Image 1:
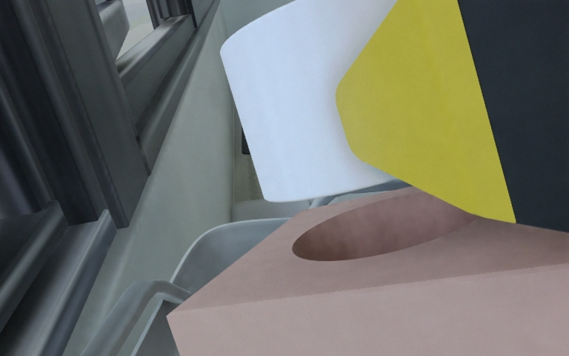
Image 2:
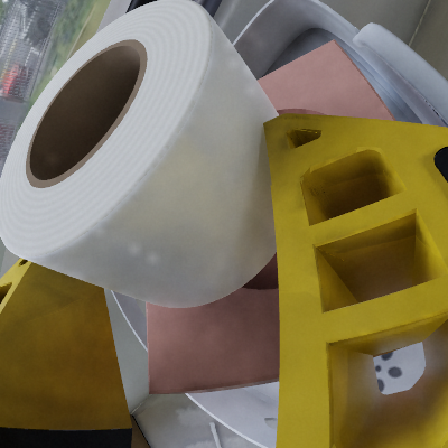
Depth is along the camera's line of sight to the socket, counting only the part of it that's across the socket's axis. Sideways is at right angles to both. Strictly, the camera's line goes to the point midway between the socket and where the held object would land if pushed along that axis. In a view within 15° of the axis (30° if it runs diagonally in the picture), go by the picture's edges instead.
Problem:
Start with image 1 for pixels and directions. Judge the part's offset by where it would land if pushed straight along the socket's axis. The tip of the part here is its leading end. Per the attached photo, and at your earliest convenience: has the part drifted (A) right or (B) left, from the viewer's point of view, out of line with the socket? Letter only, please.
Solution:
A
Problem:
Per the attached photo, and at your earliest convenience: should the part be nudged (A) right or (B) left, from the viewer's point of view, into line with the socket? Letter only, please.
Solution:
B
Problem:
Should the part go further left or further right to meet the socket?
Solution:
left
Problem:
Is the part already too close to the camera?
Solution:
Yes
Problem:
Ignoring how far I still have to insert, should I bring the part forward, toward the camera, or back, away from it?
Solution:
I should bring it back.
